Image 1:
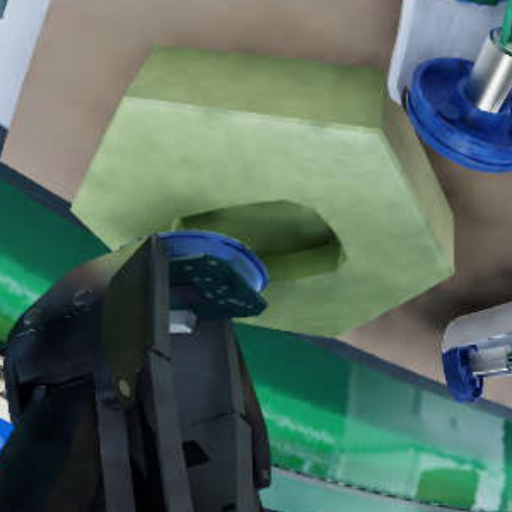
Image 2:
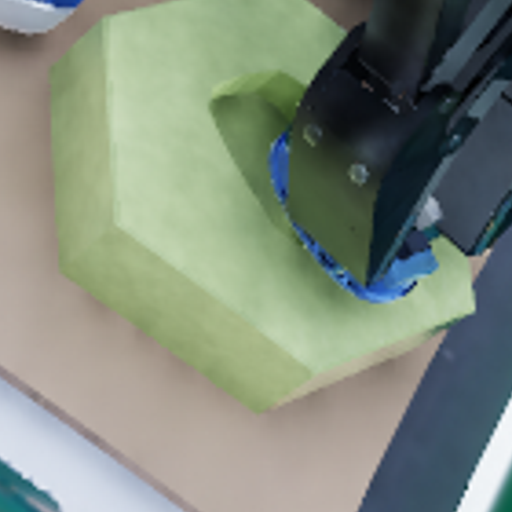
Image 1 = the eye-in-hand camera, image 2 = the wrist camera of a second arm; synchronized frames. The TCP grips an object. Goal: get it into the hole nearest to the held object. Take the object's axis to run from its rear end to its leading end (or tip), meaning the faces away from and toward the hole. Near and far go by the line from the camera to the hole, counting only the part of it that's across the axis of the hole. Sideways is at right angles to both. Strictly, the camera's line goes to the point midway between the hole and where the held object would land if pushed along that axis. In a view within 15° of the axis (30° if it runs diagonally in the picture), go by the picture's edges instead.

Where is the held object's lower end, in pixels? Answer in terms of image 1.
(189, 262)
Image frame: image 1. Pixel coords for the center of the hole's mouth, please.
(251, 248)
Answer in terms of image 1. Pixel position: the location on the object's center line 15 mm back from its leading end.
(173, 306)
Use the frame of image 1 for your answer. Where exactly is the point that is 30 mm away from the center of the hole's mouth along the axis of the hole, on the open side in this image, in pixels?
(223, 343)
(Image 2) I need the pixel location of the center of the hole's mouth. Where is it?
(297, 163)
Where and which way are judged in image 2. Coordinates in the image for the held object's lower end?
(339, 219)
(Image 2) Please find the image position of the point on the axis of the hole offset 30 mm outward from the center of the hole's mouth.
(385, 98)
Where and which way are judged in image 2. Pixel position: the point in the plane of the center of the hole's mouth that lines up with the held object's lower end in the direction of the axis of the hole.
(325, 229)
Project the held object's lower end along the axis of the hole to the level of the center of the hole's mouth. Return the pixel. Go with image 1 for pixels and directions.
(194, 249)
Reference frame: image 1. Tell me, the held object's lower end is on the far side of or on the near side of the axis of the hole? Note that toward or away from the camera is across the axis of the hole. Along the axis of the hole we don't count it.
far side
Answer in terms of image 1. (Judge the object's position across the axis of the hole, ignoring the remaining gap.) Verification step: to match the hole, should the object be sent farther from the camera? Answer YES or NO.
NO
